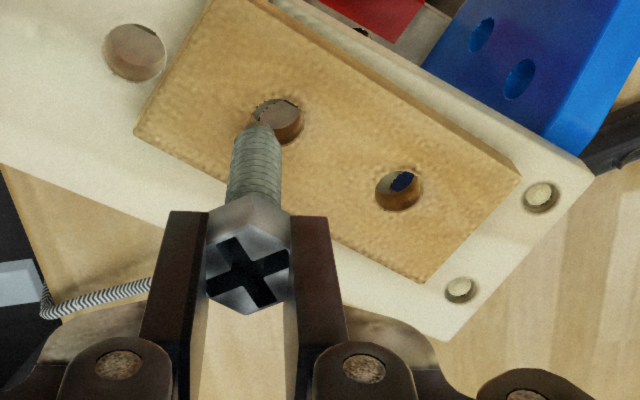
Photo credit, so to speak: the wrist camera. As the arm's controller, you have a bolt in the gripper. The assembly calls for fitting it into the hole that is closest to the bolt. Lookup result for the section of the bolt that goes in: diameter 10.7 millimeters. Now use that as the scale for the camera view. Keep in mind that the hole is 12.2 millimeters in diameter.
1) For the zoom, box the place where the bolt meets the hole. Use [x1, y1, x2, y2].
[160, 30, 360, 230]
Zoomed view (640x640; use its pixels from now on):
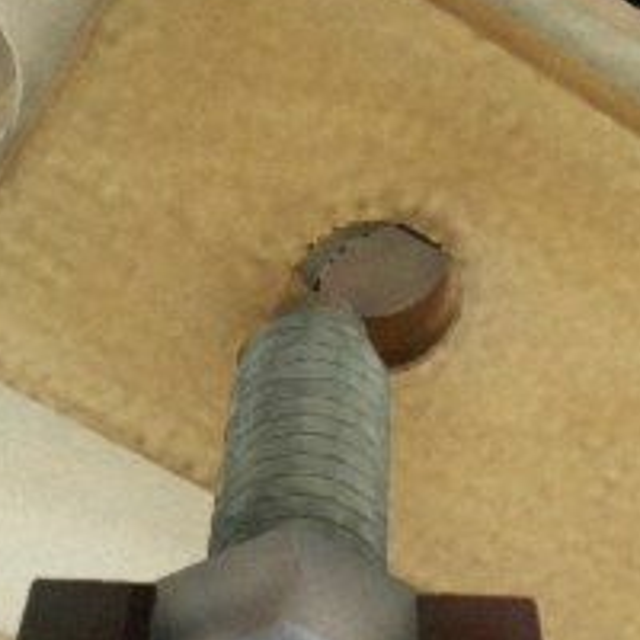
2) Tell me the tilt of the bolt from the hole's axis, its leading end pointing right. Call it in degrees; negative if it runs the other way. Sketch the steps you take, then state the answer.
Leading end at (315, 333)
30 mm back along its center line: (297, 560)
If it were straight, that would be at (325, 561)
The difference has a component of 27.8 px left
At about 16.5 px/mm, that's 27.8 / 16.5 = 1.7 mm
Its back end leans asin(1.7 / 30) = 3° that way, so its leading end points right
Answer: 3
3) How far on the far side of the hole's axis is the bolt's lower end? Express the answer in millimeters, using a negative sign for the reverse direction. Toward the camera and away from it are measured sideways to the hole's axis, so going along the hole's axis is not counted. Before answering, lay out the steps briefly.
Leading end at (315, 333), hole at (375, 299)
Gap along the axis ≈ 2.6 mm
Pushed straight in, it lands at (315, 316)
Its miss has a component of 14.0 px away from the camera
Scale that way ≈ 12.28 px/mm
Offset = 14.0 / 12.28 = 1.1 mm
Answer: 1.1
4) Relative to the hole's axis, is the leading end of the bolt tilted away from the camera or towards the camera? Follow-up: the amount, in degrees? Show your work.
If it were straight, the bolt would be seen about 27° from end-on
It's seen about 27° from end-on
Its back end leans 27 - 27 = 0°
Answer: 0 deg
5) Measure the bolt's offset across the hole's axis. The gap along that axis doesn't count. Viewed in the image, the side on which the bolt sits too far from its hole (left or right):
Left
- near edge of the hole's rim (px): (371, 222)
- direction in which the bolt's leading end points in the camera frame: [-0.04, -0.54, 0.84]
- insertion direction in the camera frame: [-0.09, -0.54, 0.84]
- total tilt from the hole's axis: 3 deg
